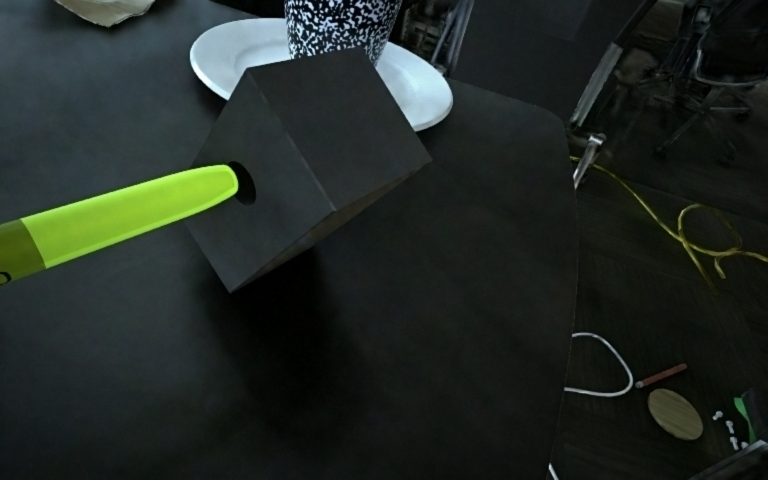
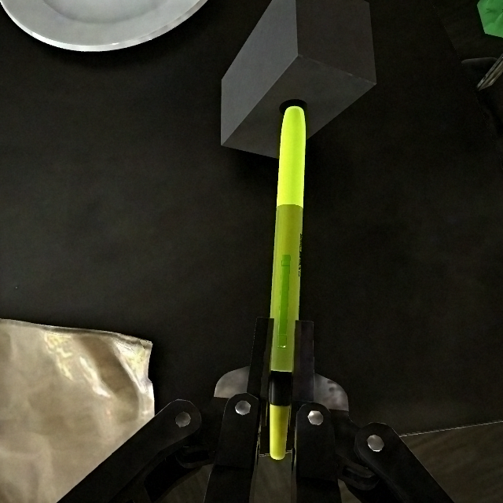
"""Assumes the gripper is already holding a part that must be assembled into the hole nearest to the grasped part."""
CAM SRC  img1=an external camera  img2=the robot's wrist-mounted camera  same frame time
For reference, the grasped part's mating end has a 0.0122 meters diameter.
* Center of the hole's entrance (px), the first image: (240, 184)
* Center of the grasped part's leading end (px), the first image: (231, 178)
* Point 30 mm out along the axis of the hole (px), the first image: (147, 220)
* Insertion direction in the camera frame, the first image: [0.62, -0.41, 0.67]
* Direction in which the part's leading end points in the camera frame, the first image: [0.68, -0.38, 0.63]
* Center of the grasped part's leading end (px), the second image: (294, 110)
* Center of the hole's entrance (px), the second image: (293, 107)
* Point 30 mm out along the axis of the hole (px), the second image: (295, 162)
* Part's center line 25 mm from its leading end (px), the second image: (292, 156)
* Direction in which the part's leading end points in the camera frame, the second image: [0.07, -0.98, 0.20]
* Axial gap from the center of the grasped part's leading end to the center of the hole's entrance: 3.7 mm
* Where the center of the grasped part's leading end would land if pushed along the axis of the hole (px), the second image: (294, 103)
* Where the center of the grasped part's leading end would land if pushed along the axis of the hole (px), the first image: (241, 174)
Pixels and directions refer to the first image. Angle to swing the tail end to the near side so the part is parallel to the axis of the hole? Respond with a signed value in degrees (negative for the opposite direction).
4
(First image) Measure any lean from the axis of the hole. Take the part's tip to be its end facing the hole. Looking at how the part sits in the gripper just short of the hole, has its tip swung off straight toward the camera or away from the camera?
Its tip has swung 4° toward the camera.
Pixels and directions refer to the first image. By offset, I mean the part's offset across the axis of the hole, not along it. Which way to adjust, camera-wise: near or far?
Far.
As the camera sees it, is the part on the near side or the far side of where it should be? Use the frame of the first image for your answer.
the near side
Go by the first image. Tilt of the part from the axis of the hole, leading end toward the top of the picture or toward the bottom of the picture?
Down
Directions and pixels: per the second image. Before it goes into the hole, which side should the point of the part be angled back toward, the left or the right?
It should be angled back toward the left.
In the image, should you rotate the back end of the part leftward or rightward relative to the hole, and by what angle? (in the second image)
Rightward, 5°
